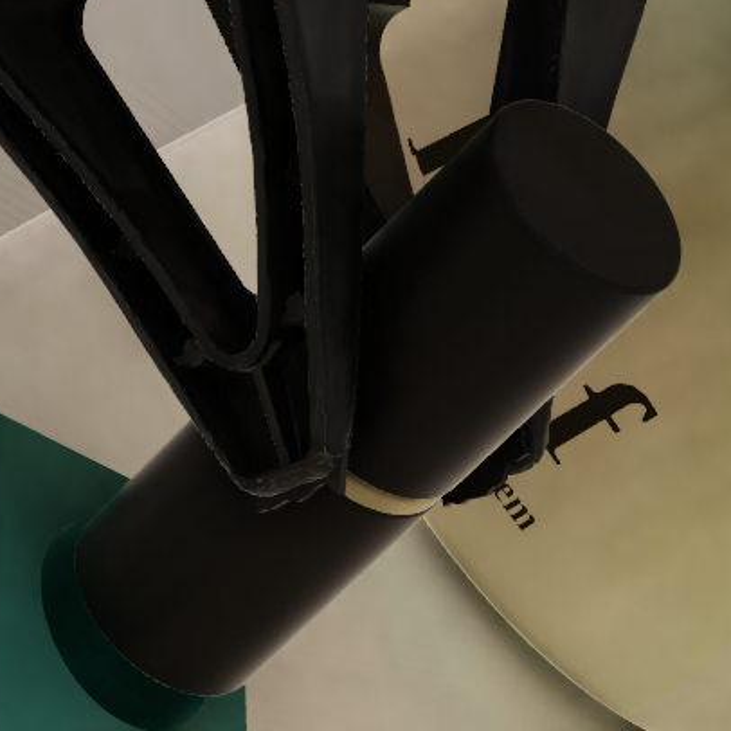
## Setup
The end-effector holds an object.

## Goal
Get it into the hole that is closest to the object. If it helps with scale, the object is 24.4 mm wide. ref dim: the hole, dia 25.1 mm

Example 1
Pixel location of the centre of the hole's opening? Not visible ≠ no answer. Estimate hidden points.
(126, 624)

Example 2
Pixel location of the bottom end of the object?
(164, 604)

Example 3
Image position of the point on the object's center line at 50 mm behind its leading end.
(442, 334)

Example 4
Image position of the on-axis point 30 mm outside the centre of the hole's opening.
(320, 513)

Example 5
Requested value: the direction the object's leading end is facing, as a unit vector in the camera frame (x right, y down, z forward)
[-0.56, 0.59, 0.59]

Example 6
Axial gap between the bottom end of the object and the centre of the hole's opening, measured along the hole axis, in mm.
4.6 mm

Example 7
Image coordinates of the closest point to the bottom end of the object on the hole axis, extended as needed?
(155, 607)

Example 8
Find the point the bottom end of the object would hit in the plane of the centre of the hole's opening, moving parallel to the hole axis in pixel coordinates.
(135, 620)

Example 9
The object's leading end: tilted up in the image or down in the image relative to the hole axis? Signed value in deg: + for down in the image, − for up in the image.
11

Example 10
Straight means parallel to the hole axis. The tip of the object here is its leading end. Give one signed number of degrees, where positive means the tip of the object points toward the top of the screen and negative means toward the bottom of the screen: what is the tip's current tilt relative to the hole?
-11

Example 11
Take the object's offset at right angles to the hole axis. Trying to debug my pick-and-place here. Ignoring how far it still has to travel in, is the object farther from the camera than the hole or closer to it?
Farther

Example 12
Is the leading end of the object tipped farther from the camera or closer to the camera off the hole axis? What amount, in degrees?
0 degrees

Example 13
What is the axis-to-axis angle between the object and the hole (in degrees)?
11 degrees
